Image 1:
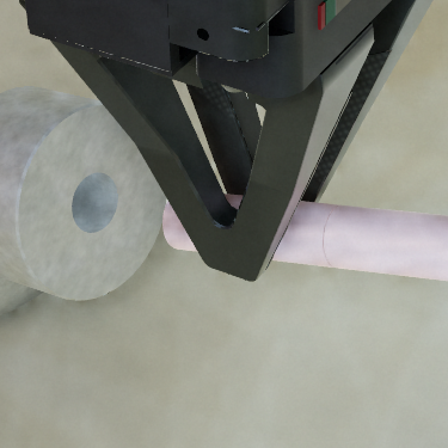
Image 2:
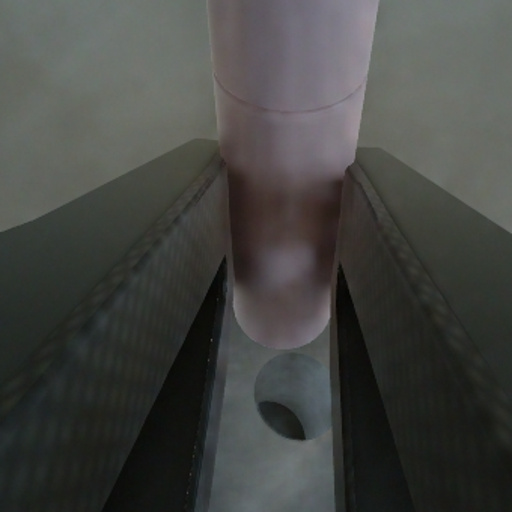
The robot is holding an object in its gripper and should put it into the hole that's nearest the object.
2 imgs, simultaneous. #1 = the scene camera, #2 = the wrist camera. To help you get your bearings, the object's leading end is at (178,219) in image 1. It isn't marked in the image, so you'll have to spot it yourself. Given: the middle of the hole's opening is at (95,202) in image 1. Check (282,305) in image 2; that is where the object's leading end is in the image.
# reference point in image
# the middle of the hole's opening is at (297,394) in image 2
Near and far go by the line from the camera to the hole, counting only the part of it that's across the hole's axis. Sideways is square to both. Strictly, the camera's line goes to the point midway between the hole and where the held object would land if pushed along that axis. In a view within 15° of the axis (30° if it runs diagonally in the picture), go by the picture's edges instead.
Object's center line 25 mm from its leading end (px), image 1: (272,229)
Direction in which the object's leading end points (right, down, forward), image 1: [-0.80, -0.08, 0.59]
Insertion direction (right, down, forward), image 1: [-0.67, -0.18, 0.72]
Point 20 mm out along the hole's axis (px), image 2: (332,339)
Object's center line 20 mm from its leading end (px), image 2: (285,216)
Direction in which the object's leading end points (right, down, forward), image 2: [-0.01, 0.65, 0.76]
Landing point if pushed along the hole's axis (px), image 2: (256,362)
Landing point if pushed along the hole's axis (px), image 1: (121,203)
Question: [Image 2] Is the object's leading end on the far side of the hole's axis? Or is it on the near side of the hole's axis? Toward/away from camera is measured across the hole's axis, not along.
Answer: Far side
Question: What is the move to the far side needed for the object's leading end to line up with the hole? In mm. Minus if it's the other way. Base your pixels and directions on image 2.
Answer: -1
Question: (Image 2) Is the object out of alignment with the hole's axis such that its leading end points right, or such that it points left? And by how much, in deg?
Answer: 11° right
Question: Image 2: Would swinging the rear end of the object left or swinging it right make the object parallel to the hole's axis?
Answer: Right
